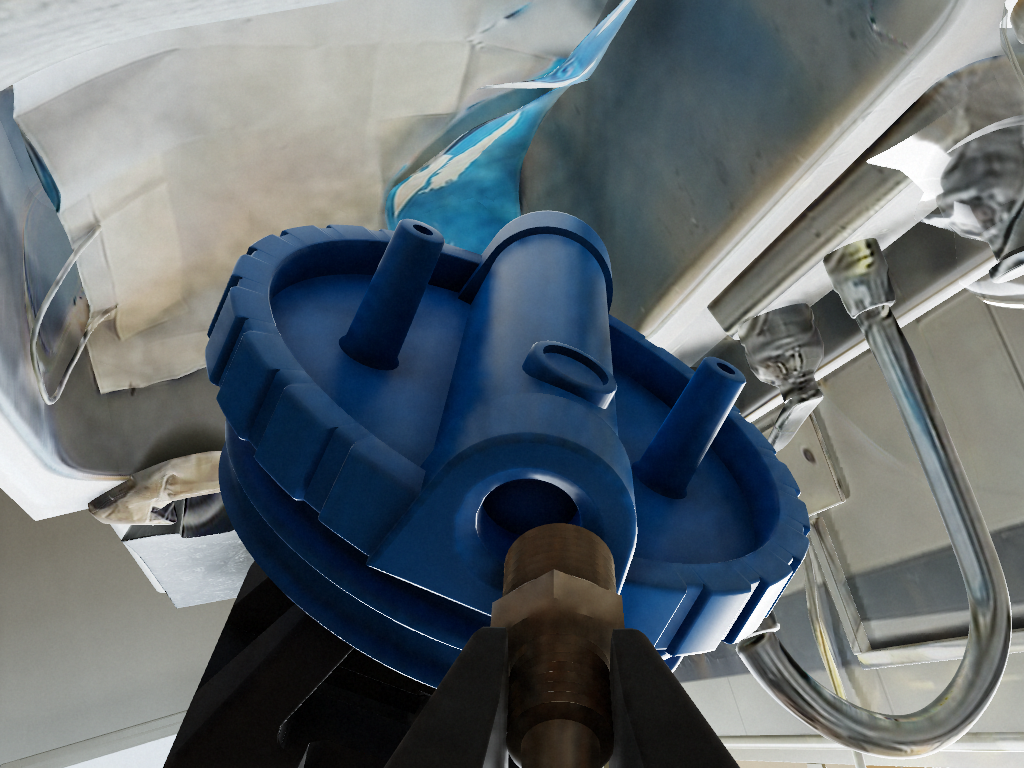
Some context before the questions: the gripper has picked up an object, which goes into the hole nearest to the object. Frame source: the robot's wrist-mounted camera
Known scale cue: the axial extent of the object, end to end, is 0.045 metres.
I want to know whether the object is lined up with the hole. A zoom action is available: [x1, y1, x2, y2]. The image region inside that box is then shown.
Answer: [350, 288, 830, 768]
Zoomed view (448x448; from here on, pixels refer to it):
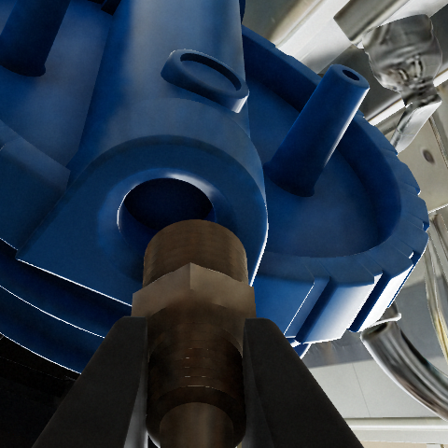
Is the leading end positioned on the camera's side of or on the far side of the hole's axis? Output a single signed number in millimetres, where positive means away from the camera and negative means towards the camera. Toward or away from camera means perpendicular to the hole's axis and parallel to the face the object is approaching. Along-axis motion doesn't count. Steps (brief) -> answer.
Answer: Leading end at (195, 258), hole at (166, 229)
Gap along the axis ≈ 7.2 mm
Pushed straight in, it lands at (195, 229)
Its miss has a component of 1.3 px towards the camera
Scale that way ≈ 6.24 px/mm
Offset = 1.3 / 6.24 = 0.2 mm
=> -0.2
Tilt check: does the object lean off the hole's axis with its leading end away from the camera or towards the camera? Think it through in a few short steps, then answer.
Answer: If it were straight, the object would be seen about 33° from end-on
It's seen about 37° from end-on
Its back end leans 37 - 33 = 4° away from the camera, so its leading end points towards the camera
=> towards
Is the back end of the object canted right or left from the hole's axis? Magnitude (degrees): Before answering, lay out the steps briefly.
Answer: Leading end at (195, 258)
30 mm back along its center line: (196, 435)
If it were straight, that would be at (192, 419)
The difference has a component of 4.9 px right
At about 9.63 px/mm, that's 4.9 / 9.63 = 0.5 mm
Its back end leans asin(0.5 / 30) = 1° that way, so its leading end points left
=> 1 degree right
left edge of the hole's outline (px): (103, 226)
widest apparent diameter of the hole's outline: 125 px
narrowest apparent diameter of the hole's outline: 107 px
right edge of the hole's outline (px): (229, 232)
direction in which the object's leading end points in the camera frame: [0.03, -0.47, 0.88]
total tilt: 4 degrees
